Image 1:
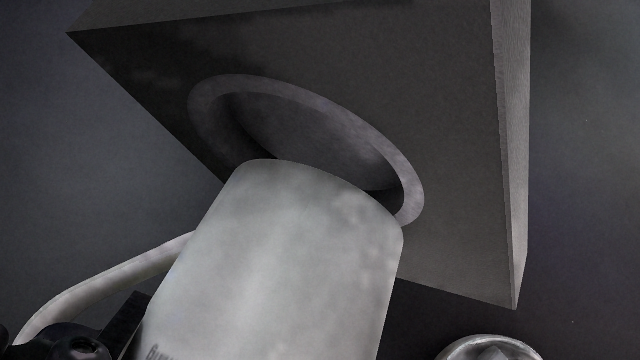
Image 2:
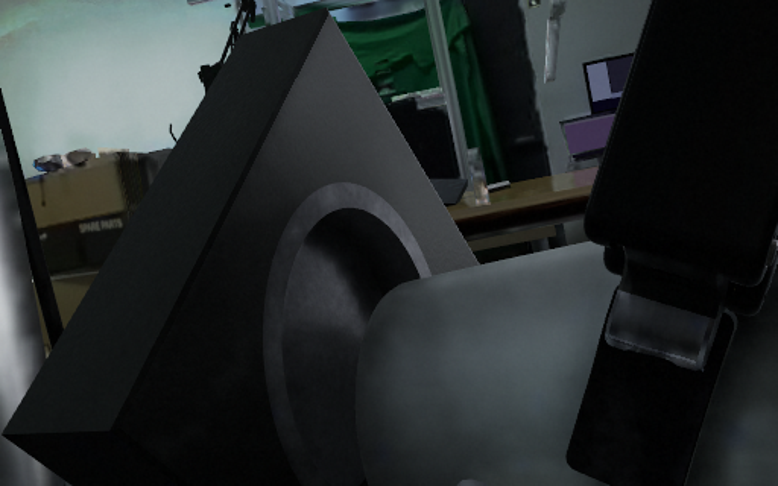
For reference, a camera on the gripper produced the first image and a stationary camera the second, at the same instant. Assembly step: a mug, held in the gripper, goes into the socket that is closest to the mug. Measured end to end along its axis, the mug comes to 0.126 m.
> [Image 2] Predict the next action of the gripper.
Move the mug 17 mm toward the top of the picture and 19 mm toward the viewer. Then push it straight in.
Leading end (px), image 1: (318, 209)
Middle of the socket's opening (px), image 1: (302, 167)
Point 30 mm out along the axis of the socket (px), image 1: (264, 245)
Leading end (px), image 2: (422, 414)
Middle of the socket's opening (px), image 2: (371, 352)
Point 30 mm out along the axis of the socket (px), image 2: (479, 343)
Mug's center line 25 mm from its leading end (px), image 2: (509, 409)
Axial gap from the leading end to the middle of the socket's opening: 3 mm
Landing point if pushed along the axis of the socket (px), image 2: (411, 415)
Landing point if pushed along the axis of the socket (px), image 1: (321, 202)
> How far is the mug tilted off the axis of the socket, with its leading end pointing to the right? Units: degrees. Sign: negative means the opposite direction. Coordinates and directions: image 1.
-1
